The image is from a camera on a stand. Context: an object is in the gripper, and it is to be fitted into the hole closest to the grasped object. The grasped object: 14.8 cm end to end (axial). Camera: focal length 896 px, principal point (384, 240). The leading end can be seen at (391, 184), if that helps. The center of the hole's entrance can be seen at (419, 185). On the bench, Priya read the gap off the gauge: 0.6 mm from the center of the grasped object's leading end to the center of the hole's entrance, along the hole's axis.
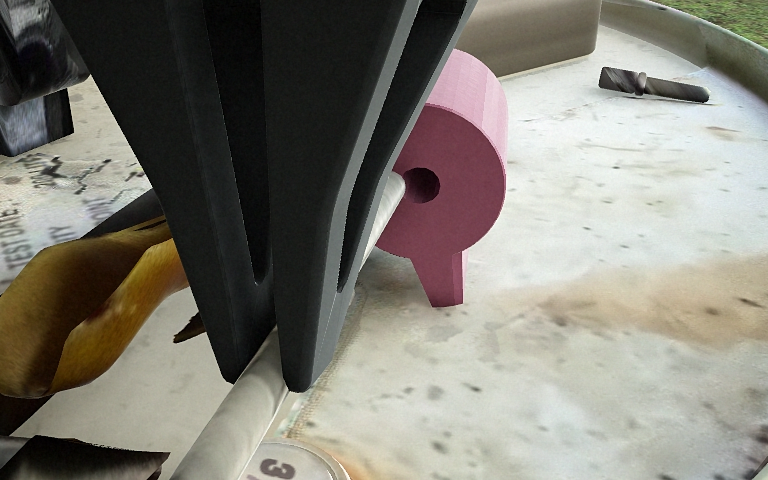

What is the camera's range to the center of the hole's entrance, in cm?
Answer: 21.4 cm
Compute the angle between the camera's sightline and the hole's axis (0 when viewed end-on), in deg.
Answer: 25°
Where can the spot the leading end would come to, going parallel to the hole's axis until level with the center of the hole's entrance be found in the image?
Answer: (391, 183)
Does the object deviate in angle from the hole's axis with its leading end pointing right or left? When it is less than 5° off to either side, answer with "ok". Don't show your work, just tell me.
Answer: Right
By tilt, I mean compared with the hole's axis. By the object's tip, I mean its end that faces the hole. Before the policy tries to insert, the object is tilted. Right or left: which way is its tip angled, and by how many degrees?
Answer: Right, 7 degrees
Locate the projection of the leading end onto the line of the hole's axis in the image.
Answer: (419, 186)
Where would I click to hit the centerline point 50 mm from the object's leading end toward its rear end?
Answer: (327, 274)
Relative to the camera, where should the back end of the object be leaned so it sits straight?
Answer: Away from the camera
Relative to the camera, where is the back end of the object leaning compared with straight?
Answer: Toward the camera
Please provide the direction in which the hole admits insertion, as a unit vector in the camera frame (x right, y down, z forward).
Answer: [0.13, -0.46, 0.88]
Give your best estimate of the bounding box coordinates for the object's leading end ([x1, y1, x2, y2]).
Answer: [376, 169, 407, 198]
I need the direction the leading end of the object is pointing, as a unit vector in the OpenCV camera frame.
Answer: [0.25, -0.40, 0.88]
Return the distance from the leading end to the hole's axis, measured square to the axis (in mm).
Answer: 6.6 mm
